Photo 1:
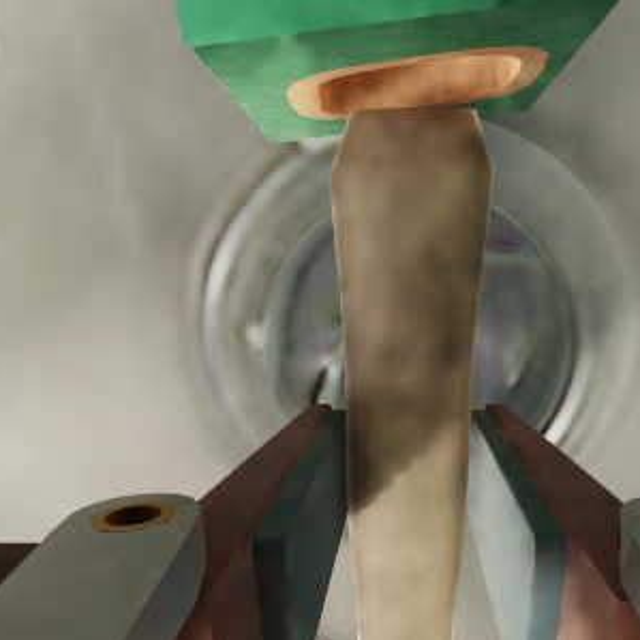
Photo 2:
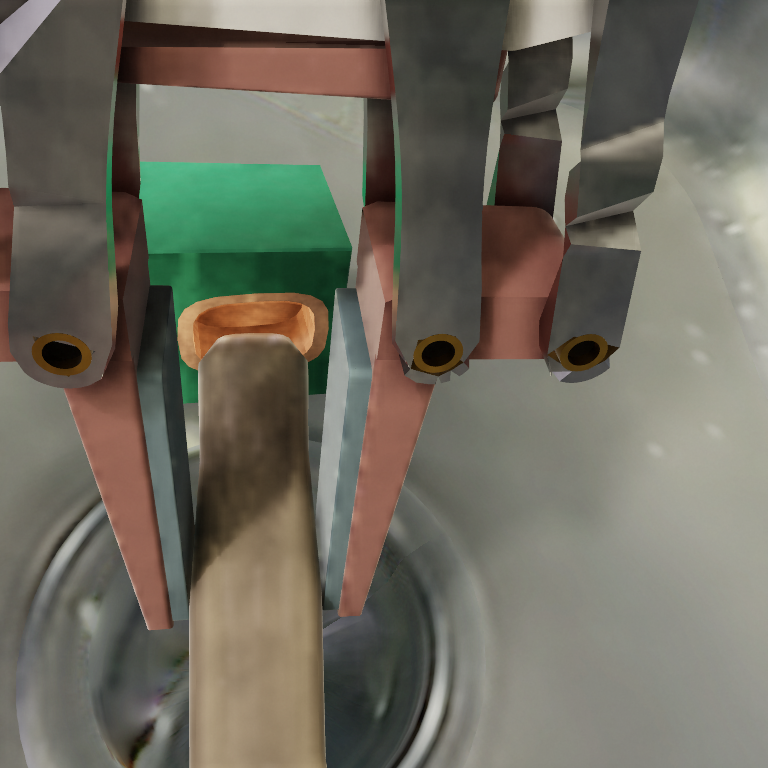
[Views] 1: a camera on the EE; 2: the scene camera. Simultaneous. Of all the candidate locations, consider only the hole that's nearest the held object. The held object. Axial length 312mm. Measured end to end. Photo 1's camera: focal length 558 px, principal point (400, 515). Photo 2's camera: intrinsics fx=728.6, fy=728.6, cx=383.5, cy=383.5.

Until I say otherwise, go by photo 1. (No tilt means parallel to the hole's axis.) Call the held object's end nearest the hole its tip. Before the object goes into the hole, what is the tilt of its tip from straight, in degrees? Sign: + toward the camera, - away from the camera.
+2.5°
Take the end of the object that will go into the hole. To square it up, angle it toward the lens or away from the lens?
Away from the lens
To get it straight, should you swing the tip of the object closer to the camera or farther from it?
farther
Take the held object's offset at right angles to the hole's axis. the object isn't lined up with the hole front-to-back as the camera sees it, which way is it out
back, away from the camera
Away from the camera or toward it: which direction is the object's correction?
Toward the camera.
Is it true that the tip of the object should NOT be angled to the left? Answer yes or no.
no
